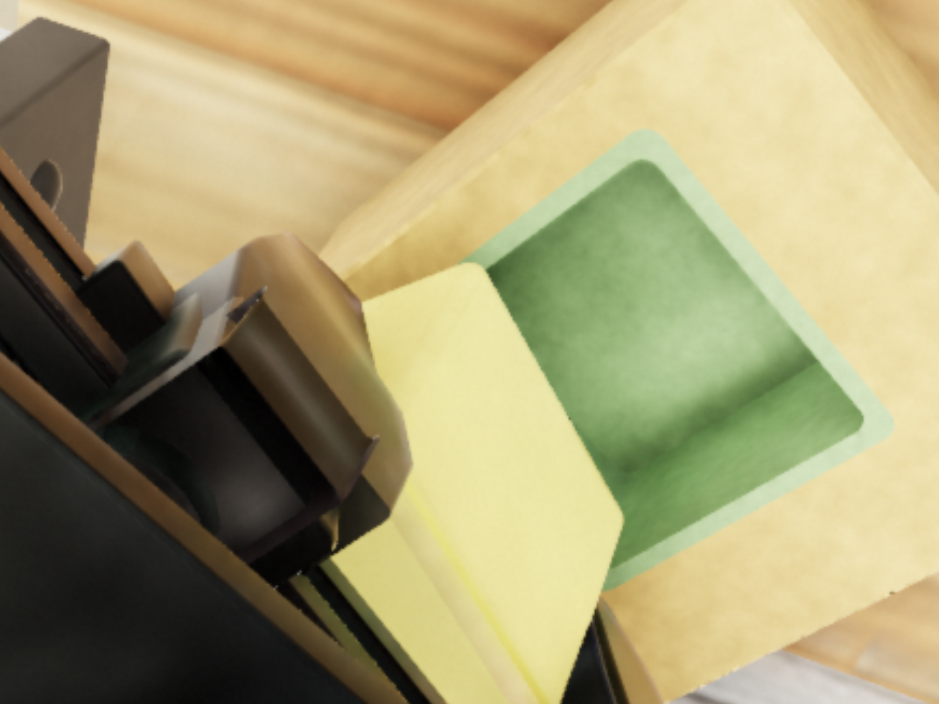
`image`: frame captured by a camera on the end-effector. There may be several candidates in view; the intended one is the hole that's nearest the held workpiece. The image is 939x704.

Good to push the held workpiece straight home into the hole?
No. Swing the held workpiece's rear end 3 degrees right and 4 degrees towards the camera, pivoting on its leading end. Roll it 13 degrees counterclockwise, as seen from its rear end. Shift the held workpiece 15.2 mm right and 11.3 mm towards the camera. Then guide it straight in.
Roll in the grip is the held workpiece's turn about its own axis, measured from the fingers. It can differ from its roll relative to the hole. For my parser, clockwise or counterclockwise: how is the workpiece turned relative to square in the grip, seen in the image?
clockwise
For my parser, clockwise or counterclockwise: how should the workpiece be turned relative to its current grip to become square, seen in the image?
counterclockwise
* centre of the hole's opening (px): (621, 382)
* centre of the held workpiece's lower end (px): (430, 430)
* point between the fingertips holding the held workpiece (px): (398, 505)
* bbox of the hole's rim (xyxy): [385, 151, 871, 575]
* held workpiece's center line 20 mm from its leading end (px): (360, 558)
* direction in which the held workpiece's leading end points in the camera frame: [0.31, -0.56, 0.77]
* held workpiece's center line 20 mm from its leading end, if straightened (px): (375, 553)
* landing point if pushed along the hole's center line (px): (434, 422)
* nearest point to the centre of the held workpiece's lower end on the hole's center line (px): (619, 390)
